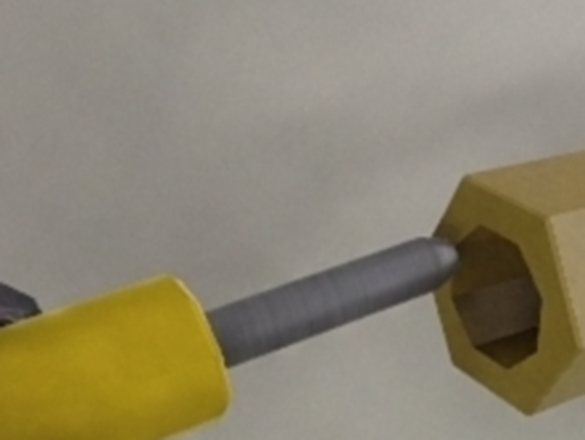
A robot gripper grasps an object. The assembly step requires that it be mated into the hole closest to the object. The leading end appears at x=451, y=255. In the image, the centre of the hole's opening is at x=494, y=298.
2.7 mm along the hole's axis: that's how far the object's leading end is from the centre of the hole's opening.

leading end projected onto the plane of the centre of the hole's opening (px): x=471, y=250
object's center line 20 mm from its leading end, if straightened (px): x=287, y=297
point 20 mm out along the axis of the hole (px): x=336, y=345
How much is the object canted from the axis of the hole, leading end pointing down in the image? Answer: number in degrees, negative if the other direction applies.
-5
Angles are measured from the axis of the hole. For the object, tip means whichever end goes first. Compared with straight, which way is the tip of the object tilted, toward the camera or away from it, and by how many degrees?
Toward the camera, 10°
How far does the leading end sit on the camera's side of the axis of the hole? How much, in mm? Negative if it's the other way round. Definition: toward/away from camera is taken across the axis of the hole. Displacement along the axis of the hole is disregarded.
-2
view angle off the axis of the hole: 54°
